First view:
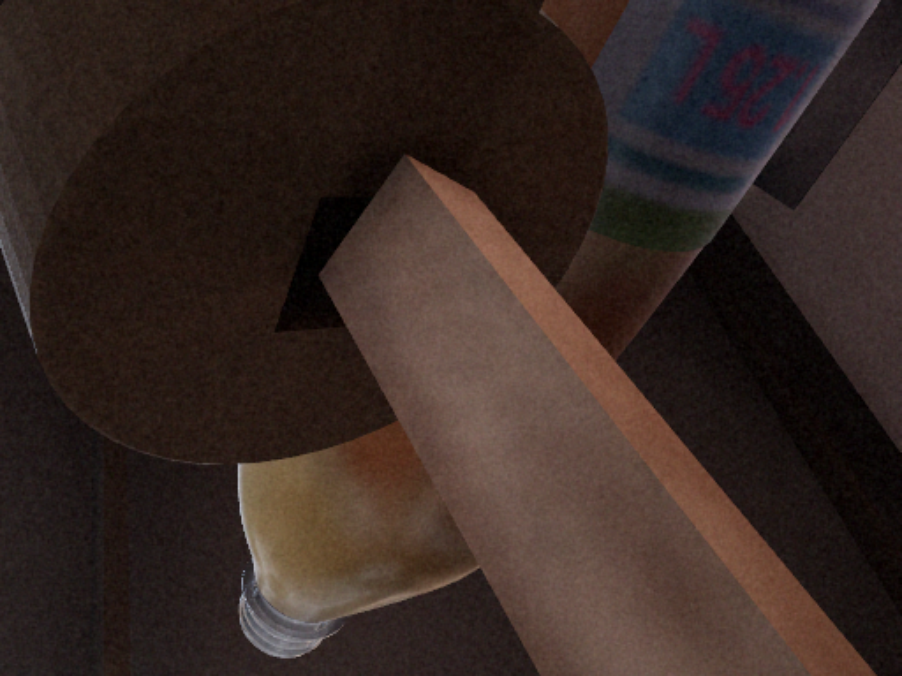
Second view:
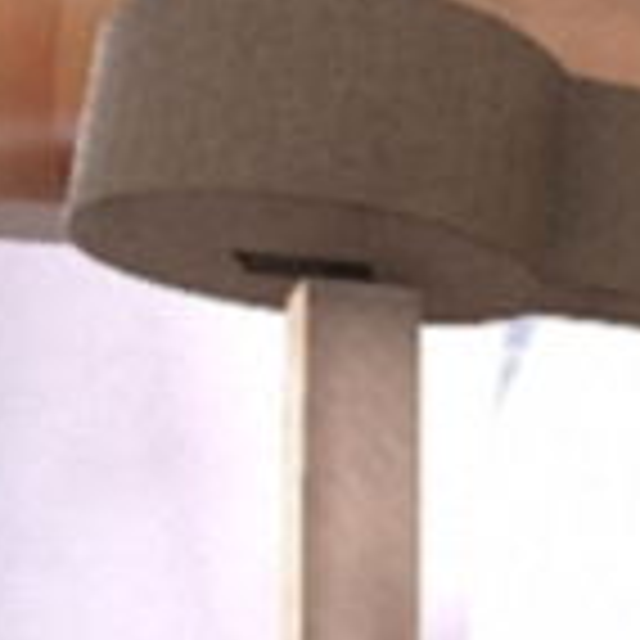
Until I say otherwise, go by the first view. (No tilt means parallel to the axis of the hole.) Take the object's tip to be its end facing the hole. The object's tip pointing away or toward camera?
away
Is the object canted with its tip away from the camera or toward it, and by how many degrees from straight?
Tip away from the camera, 11°
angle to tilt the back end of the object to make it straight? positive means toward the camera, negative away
-11°
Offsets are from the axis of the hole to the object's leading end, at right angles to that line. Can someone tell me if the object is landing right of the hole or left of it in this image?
It's landing right of it.
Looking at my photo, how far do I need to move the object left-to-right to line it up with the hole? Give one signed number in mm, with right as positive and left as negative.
-7.3 mm
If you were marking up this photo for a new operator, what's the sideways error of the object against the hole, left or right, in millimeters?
Right, 7.3 mm
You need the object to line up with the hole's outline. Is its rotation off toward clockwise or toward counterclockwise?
It's off toward clockwise.
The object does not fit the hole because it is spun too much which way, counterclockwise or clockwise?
clockwise
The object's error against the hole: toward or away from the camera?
Toward
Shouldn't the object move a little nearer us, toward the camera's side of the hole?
No
